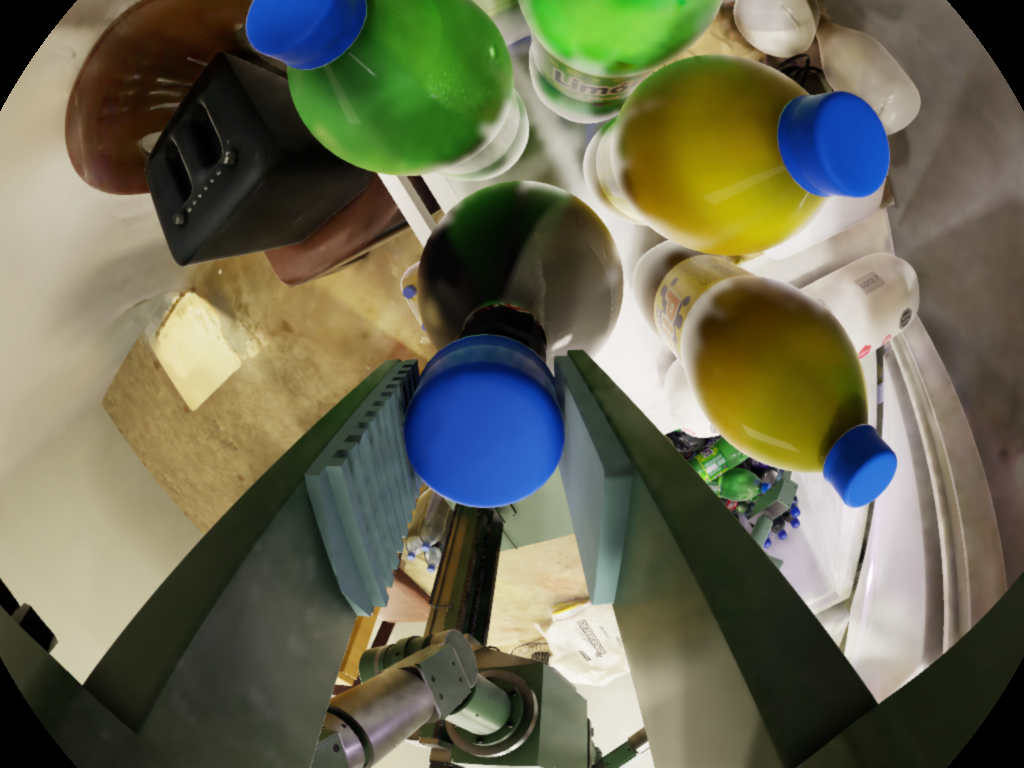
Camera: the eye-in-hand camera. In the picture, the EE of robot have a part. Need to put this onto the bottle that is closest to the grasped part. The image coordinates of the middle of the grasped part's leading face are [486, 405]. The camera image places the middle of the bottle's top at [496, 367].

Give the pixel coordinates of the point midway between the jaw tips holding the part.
[486, 408]
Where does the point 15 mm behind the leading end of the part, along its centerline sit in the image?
[483, 436]
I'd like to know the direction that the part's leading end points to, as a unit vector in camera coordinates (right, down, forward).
[-0.02, -0.33, 0.94]
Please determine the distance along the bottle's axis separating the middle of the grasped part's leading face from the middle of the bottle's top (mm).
19 mm
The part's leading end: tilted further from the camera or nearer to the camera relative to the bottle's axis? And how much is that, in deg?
further, 9.9°
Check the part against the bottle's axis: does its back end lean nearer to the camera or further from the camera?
nearer
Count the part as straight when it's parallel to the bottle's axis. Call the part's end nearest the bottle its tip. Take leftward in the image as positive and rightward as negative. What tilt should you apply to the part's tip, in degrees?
-3.8°
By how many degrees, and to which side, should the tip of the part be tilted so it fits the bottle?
3.8° to the right
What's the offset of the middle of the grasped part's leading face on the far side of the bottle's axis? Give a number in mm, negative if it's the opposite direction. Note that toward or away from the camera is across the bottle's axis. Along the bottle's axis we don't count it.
0
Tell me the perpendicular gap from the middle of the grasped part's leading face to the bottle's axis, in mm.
0 mm
